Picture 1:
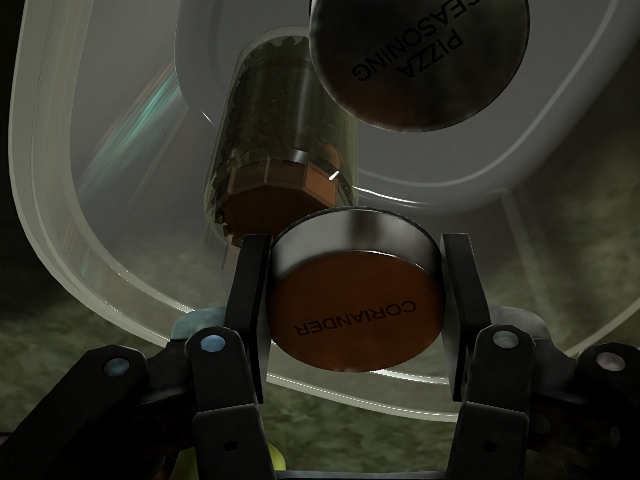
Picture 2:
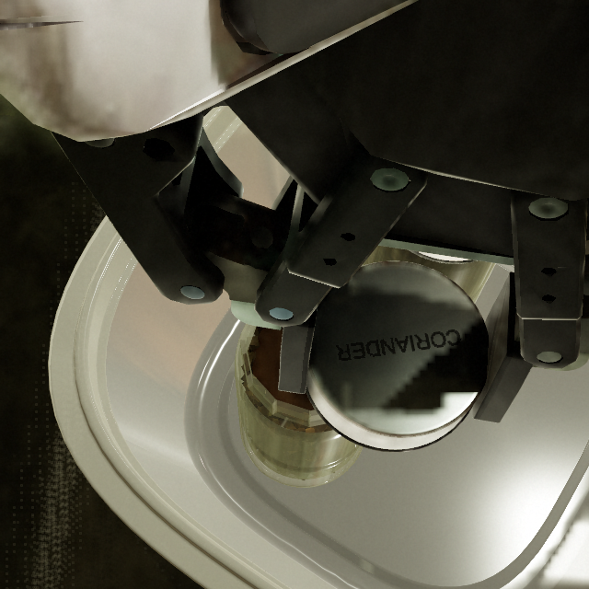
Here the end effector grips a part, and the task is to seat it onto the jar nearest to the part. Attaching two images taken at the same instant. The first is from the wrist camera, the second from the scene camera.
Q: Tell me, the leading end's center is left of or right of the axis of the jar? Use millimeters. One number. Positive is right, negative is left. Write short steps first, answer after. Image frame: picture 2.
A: Leading end at (390, 363), jar at (314, 343)
Gap along the axis ≈ 6.9 mm
Pushed straight on, it lands at (387, 371)
Its miss has a component of 77.9 px right
Scale that way ≈ 3.95 px/mm
Offset = 77.9 / 3.95 = 19.7 mm
So: +19.7
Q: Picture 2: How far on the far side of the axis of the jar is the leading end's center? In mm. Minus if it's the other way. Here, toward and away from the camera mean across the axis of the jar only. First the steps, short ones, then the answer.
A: Picture 2: leading end at (390, 363), jar at (314, 343)
Picture 1: leading end at (353, 273), jar at (276, 240)
Let g be the gap along the axis, d the offset away from picture 2's camera, and s the offset to the right in picture 2
s ≈ 19.7 mm
In picture 2 it looks -2.4 mm out along the axis: 0.33 g + 0.94 d - 0.11 s = -2.4
In picture 1 it looks 5.8 mm out along the axis: 0.66 g - 0.75 d - 0.04 s = 5.8
Solving: g = 6.9 mm, d = -2.7 mm
So: -2.7
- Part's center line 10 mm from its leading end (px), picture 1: (353, 303)
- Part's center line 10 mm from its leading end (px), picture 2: (395, 350)
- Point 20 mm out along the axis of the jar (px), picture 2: (317, 315)
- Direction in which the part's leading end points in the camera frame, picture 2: [-0.03, 0.36, 0.93]
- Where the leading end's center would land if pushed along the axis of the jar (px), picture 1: (353, 254)
